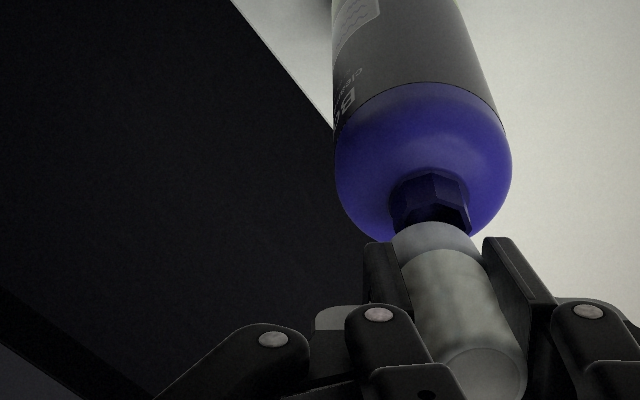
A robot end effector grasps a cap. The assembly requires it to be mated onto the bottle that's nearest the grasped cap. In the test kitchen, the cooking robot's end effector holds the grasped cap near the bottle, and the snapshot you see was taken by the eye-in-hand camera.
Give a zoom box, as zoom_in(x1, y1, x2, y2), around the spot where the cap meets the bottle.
zoom_in(280, 70, 610, 400)
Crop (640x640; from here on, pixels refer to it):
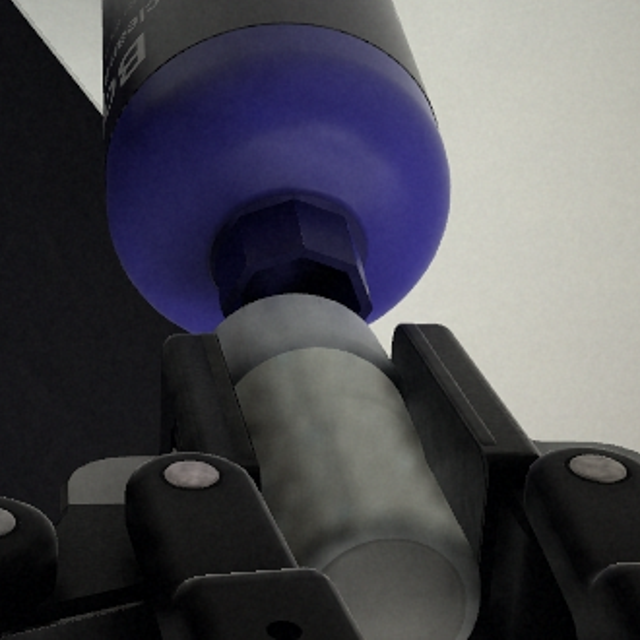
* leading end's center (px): (288, 384)
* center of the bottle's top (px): (296, 307)
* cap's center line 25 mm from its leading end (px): (327, 477)
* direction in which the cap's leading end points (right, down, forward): [-0.03, -0.32, 0.95]
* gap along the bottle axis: 10.5 mm
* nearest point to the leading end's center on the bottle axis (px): (306, 361)
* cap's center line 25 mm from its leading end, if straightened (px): (313, 535)
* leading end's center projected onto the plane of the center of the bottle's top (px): (279, 331)
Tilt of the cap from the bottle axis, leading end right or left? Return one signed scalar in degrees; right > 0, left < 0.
-6
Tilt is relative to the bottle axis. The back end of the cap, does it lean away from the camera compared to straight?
No
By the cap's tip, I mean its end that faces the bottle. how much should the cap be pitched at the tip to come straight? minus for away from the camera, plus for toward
+18°
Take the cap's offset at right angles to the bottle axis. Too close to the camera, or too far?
Too far.
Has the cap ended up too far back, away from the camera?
Yes
